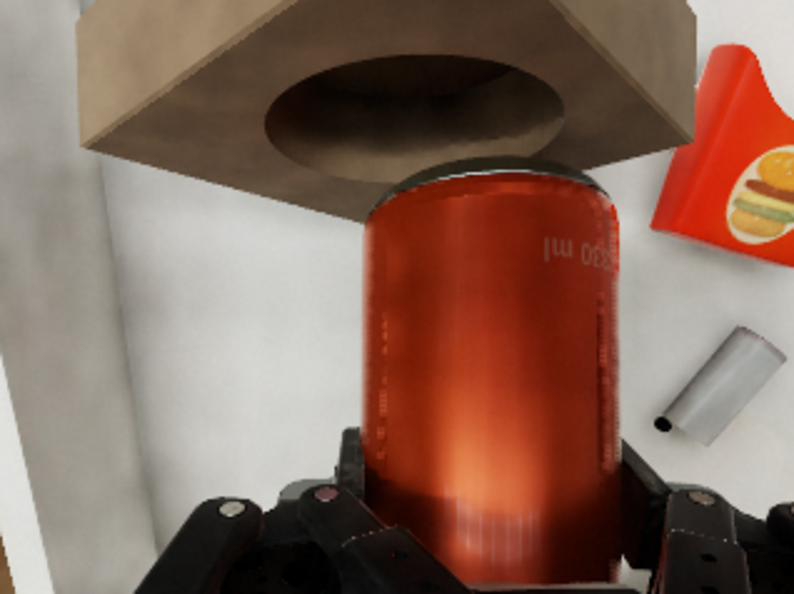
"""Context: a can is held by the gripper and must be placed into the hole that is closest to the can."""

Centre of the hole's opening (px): (412, 134)
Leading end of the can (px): (485, 198)
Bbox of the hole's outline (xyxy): [265, 54, 564, 183]
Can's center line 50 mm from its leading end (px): (485, 385)
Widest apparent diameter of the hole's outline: 299 px
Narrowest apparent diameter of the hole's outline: 128 px
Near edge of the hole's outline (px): (399, 54)
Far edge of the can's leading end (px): (480, 232)
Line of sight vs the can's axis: 69°
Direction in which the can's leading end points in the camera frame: [0.00, -1.00, 0.03]
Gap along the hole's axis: 8.0 mm
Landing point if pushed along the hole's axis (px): (485, 168)
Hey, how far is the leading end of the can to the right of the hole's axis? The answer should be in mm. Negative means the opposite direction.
+17.8
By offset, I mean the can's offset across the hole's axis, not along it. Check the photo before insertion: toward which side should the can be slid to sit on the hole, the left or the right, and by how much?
The left, 17.8 mm
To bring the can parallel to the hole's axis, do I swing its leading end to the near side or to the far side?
Near side
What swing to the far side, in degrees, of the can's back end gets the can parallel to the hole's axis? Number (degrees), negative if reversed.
+4
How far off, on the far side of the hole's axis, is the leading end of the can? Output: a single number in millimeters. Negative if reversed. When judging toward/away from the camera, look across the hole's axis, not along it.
+24.1
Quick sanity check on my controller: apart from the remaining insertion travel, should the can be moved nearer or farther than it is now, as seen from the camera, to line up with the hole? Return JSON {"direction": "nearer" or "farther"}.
{"direction": "nearer"}
